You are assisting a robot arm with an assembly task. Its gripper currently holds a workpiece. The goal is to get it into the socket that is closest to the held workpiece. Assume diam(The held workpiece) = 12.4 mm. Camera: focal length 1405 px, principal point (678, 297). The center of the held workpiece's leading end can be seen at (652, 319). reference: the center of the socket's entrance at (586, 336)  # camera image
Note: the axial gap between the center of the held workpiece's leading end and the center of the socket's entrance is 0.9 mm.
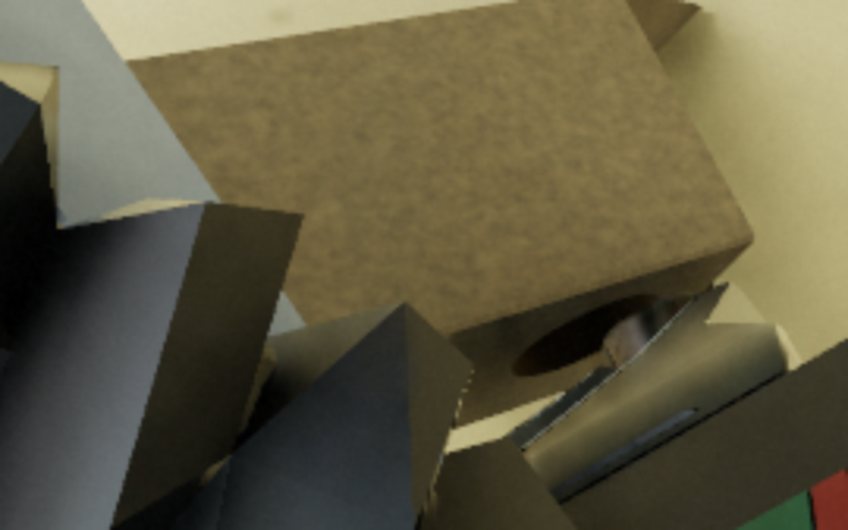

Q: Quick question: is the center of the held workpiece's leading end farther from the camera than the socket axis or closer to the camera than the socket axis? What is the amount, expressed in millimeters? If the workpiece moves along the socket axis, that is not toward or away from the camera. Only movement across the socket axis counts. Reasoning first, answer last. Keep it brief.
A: Leading end at (652, 319), socket at (586, 336)
Gap along the axis ≈ 0.9 mm
Pushed straight in, it lands at (648, 312)
Its miss has a component of 6.8 px farther from the camera
Scale that way ≈ 2.33 px/mm
Offset = 6.8 / 2.33 = 2.9 mm
Final answer: Farther, 2.9 mm
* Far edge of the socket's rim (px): (597, 352)
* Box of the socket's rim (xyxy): [511, 293, 660, 376]
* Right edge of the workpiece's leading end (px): (704, 293)
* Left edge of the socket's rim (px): (513, 374)
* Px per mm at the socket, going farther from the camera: 2.4
